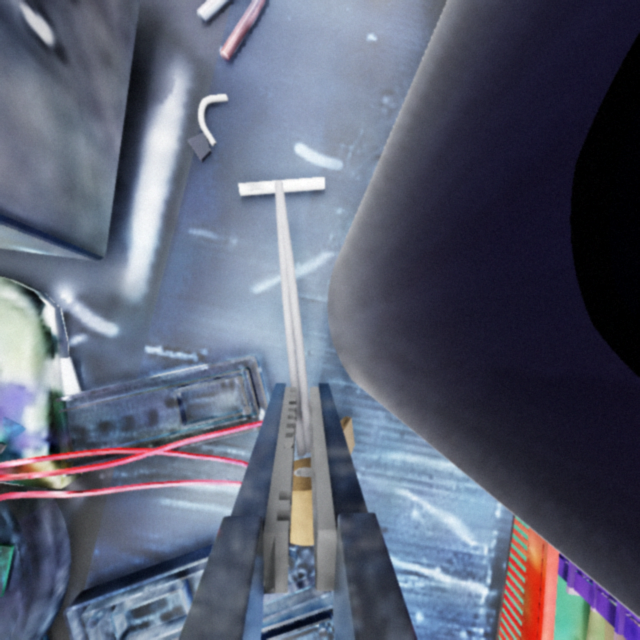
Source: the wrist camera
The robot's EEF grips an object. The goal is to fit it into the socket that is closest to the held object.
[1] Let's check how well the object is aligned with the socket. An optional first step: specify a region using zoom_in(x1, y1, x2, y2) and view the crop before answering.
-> zoom_in(210, 330, 370, 490)
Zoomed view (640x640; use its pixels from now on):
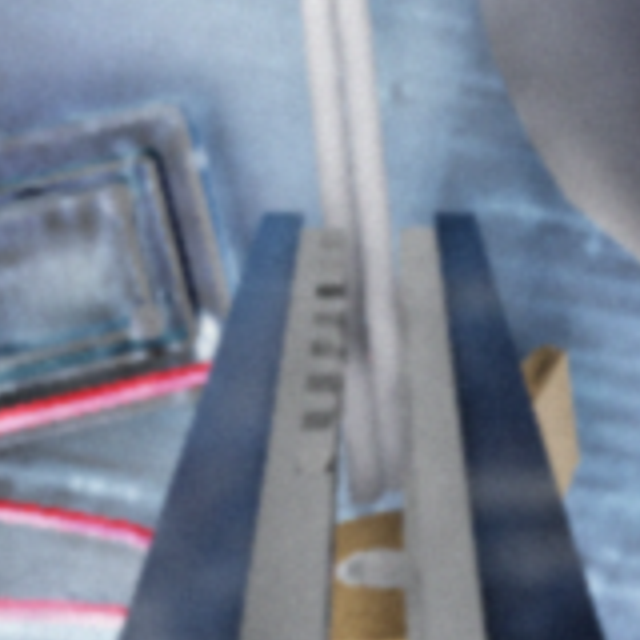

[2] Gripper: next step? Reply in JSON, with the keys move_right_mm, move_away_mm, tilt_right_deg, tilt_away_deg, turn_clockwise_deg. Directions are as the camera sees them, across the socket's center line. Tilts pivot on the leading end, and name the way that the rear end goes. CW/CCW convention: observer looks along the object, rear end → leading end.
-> {"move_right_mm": 0.1, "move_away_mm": -7.7, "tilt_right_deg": -1, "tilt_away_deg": -1, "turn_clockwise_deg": 0}
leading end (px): x=383, y=498
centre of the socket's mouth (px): x=392, y=568
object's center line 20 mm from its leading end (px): x=360, y=264
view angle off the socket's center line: 65°
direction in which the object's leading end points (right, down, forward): [0.11, 0.99, -0.08]
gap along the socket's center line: 2.3 mm
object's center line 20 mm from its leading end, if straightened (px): x=357, y=265
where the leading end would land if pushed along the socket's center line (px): x=386, y=525
